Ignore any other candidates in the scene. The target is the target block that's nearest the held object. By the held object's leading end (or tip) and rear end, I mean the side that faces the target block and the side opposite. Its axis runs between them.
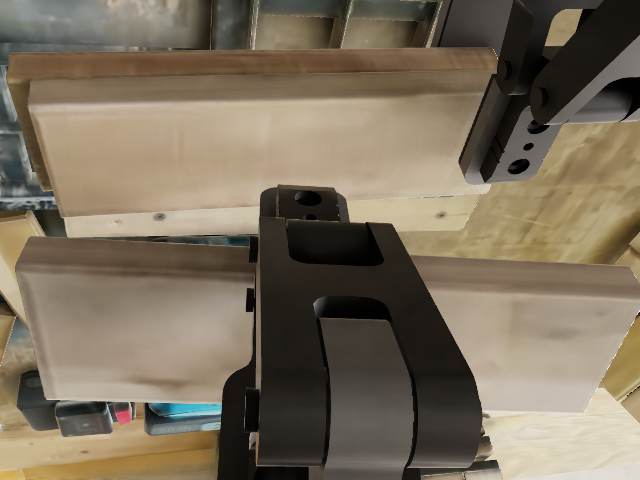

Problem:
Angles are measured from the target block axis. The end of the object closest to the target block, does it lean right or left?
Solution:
It leans right.
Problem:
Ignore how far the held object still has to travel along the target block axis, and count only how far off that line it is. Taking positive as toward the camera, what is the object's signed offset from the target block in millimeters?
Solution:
-4 mm
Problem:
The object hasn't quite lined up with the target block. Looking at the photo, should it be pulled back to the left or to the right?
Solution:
It should be pulled back to the left.
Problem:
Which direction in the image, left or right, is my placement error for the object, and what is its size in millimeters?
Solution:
Right, 1 mm
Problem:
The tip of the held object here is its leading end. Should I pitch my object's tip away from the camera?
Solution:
No.
